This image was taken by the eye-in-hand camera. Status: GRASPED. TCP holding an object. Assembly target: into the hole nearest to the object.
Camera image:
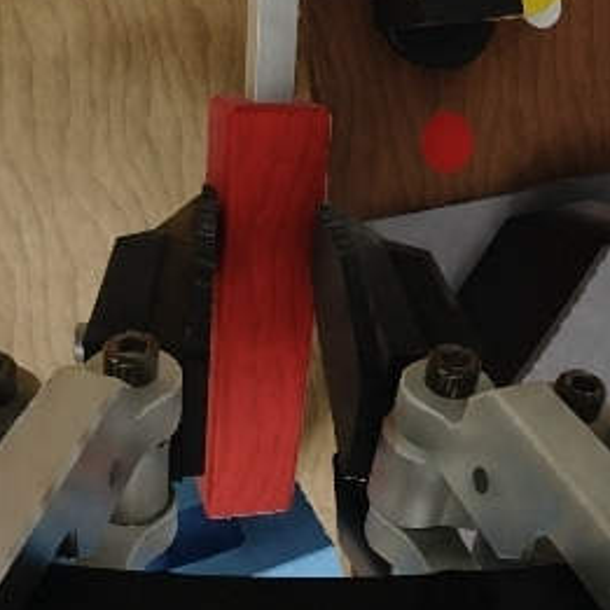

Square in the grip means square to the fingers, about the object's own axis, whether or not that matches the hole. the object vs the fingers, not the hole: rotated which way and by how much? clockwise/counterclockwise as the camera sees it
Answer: counterclockwise, 12°
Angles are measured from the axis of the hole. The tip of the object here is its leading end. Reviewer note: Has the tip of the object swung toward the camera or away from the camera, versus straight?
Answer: The tip has swung 8° away from the camera.
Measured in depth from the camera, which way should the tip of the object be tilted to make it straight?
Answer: Toward the camera
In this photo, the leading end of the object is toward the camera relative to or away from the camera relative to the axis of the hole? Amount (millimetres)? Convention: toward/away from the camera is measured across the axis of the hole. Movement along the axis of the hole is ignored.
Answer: Toward, 5 mm
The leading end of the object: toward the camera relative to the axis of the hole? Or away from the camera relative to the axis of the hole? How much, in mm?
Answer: Toward, 5 mm
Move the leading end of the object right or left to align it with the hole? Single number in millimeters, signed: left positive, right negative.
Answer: 13
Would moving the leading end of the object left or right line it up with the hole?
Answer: Left
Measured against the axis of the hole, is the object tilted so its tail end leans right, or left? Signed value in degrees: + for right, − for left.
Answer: 18
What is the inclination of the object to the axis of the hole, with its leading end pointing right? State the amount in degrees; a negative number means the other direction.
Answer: -18
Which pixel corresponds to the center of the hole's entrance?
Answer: (193, 533)
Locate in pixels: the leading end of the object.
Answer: (240, 493)
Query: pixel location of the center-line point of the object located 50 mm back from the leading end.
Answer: (258, 275)
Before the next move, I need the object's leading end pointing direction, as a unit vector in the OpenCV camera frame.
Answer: [-0.03, 0.96, 0.27]
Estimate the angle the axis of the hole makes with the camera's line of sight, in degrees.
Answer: 54°
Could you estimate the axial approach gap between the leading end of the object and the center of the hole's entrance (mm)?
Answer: 10 mm
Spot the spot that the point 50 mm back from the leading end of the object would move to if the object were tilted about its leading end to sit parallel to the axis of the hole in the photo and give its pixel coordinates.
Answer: (168, 280)
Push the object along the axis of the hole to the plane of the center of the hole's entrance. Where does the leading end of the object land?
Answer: (252, 526)
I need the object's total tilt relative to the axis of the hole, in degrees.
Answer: 20°
